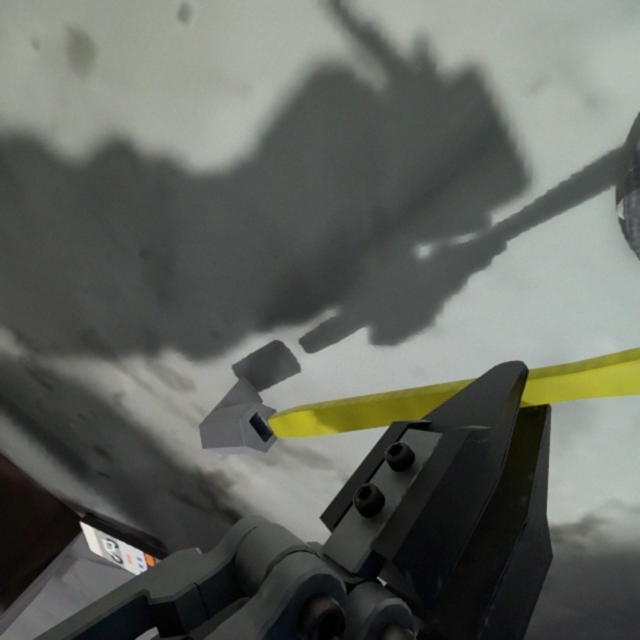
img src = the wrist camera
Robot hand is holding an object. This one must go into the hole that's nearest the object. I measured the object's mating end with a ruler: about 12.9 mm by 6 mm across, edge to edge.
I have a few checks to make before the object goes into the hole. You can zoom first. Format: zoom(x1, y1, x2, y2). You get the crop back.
zoom(240, 360, 350, 470)
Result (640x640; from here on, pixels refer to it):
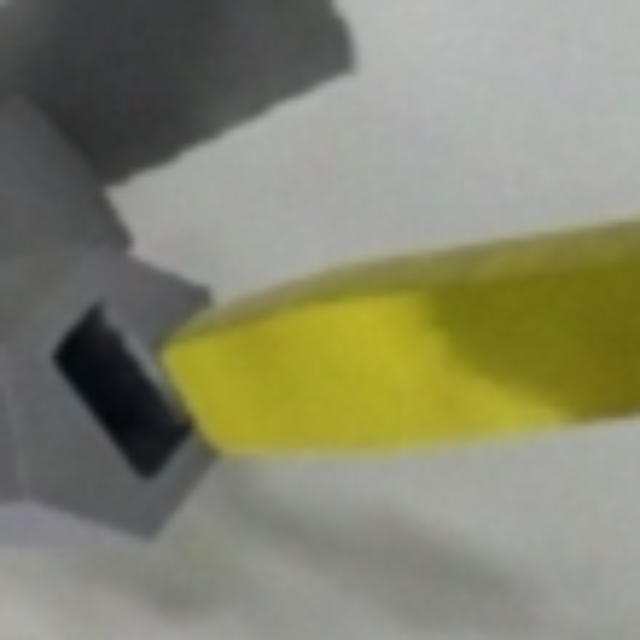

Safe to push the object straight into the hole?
No. Turn the object 7° anticlockwise, as seen from its tail end. Then push it straight in.

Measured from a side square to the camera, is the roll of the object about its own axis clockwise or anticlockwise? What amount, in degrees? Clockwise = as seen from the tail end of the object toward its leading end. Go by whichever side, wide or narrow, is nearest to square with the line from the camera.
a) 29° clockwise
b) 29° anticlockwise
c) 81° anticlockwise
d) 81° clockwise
b
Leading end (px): (205, 381)
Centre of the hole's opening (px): (125, 389)
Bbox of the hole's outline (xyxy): [46, 293, 199, 487]
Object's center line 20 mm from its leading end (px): (368, 358)
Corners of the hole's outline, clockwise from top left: (103, 293), (199, 423), (146, 487), (46, 355)
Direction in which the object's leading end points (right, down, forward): [-0.67, 0.28, 0.69]
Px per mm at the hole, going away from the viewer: 10.2
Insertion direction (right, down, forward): [-0.68, 0.27, 0.68]
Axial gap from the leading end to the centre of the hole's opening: 11.1 mm
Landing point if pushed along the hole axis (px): (125, 390)
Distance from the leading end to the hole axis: 0.1 mm
